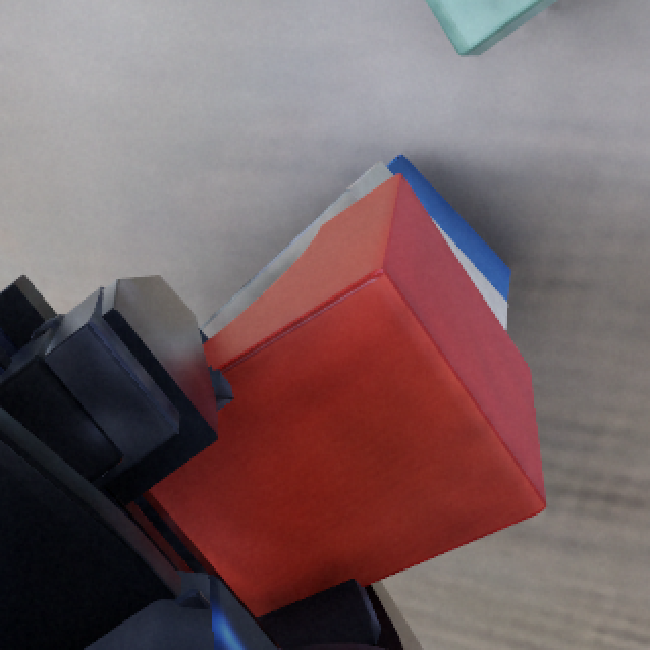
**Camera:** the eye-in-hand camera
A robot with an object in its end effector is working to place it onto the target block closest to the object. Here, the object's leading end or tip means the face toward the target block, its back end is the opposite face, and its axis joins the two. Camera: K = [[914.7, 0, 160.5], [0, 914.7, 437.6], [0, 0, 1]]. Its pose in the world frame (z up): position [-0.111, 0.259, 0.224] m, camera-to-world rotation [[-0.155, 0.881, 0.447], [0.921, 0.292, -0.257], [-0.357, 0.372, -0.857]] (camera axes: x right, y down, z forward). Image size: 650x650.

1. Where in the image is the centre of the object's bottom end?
(263, 393)
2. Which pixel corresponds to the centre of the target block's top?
(256, 417)
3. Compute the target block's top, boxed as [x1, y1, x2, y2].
[56, 183, 510, 598]
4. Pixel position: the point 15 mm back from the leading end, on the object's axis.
(240, 453)
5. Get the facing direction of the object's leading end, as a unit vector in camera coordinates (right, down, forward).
[0.27, -0.52, 0.81]
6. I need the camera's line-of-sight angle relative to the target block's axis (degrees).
26
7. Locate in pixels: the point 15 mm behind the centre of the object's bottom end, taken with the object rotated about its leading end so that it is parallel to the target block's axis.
(230, 435)
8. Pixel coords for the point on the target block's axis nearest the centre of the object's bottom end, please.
(245, 432)
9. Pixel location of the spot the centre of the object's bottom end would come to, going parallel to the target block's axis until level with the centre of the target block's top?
(274, 379)
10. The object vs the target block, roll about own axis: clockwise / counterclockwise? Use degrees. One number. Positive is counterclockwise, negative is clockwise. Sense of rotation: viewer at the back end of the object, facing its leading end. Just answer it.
-9
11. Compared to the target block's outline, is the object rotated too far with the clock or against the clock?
with
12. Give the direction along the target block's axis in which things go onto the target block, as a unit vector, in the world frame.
[0.00, 0.00, -1.00]
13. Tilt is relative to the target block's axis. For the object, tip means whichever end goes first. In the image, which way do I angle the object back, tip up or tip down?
Tip down
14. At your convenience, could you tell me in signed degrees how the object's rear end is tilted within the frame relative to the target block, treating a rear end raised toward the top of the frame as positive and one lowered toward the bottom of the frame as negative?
-9°
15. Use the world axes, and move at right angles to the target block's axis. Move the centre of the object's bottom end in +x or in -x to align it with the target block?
+x
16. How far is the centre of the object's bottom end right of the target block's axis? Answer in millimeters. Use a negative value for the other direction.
2.3
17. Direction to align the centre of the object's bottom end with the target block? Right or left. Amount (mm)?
2.3 mm left
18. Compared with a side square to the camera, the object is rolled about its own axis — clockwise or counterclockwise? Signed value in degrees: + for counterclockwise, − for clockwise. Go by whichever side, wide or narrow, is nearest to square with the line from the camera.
-35
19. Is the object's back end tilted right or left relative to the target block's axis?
right
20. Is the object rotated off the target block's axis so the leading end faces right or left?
left
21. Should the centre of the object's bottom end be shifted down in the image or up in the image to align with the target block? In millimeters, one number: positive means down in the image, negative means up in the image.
6.1
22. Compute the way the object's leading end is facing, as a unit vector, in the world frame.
[-0.14, -0.11, -0.98]
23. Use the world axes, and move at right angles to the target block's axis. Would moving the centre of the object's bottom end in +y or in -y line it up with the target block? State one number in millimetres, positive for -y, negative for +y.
1.3
